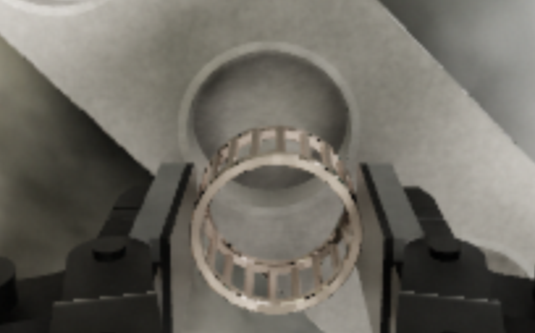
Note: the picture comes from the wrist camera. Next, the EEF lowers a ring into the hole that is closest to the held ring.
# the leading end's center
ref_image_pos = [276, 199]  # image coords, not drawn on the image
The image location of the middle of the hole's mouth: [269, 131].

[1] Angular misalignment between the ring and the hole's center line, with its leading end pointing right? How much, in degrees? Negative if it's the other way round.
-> -1

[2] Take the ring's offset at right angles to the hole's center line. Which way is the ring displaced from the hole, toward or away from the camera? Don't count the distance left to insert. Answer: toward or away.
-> away

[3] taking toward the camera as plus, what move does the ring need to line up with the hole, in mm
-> +10.4 mm

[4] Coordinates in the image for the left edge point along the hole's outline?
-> [186, 126]

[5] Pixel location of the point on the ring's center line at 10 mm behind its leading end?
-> [276, 218]

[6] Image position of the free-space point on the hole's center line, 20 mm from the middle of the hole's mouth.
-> [266, 161]

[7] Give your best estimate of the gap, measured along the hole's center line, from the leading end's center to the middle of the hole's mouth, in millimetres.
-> 14.9

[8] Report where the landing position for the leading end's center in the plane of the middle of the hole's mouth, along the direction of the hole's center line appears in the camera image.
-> [277, 173]
